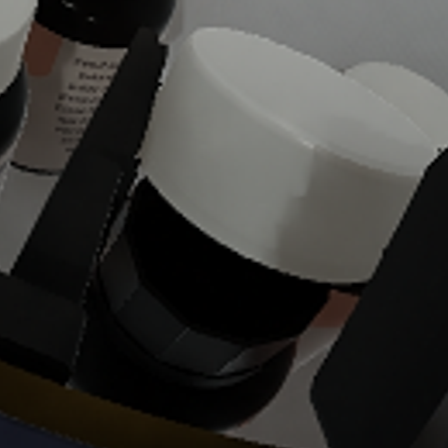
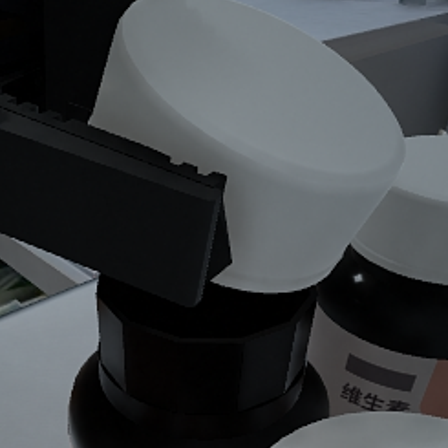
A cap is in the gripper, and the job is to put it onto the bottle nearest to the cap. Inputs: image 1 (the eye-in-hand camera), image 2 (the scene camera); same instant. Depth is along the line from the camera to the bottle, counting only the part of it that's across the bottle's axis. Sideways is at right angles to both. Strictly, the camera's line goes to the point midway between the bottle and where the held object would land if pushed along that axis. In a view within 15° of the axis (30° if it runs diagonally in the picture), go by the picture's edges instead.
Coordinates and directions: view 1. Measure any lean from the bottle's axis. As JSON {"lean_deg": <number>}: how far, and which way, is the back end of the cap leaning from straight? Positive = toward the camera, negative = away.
{"lean_deg": -22}
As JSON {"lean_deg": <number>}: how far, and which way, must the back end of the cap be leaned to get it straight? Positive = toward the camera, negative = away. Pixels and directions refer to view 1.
{"lean_deg": 22}
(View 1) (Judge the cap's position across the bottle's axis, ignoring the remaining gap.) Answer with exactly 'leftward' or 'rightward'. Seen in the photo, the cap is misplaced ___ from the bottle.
leftward
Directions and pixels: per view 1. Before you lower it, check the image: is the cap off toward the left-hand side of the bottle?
Yes
